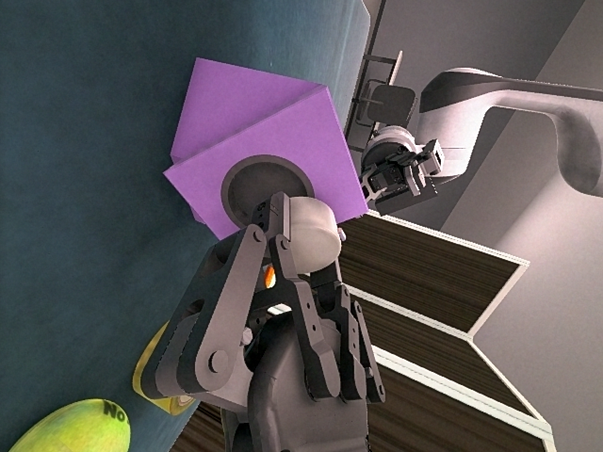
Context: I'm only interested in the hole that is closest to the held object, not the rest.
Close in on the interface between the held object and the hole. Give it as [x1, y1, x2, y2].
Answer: [150, 40, 410, 300]
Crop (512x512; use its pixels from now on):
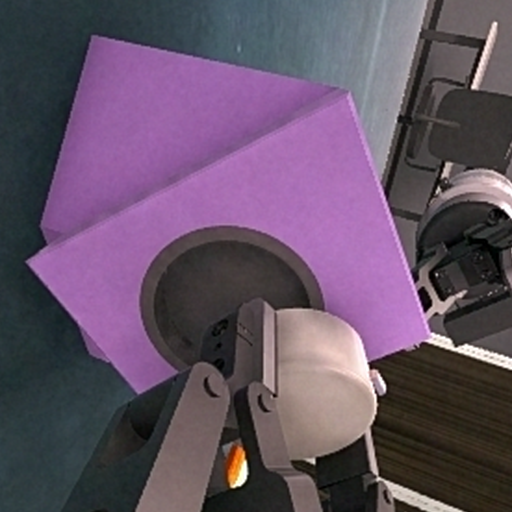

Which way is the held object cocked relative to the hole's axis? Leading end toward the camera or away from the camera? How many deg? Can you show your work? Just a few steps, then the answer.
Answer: Leading end at (292, 363)
20 mm back along its center line: (296, 404)
If it were straight, that would be at (293, 395)
The difference has a component of 10.0 px away from the camera
At about 2.28 px/mm, that's 10.0 / 2.28 = 4.4 mm
Its tail end leans asin(4.4 / 20) = 13° that way, so its leading end points toward the camera
Answer: 13° toward

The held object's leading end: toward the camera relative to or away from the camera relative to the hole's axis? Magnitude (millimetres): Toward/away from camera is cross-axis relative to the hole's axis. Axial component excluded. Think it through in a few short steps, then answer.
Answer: Leading end at (292, 363), hole at (233, 317)
Gap along the axis ≈ 8.0 mm
Pushed straight in, it lands at (292, 351)
Its miss has a component of 27.8 px away from the camera
Scale that way ≈ 2.24 px/mm
Offset = 27.8 / 2.24 = 12.4 mm
Answer: 12.4 mm away

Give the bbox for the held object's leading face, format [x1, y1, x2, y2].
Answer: [220, 308, 364, 406]

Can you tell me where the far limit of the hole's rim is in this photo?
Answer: (230, 380)

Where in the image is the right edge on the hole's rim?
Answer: (310, 326)

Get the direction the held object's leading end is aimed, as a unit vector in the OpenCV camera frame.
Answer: [-0.08, -0.73, 0.68]

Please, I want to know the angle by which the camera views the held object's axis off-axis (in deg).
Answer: 47
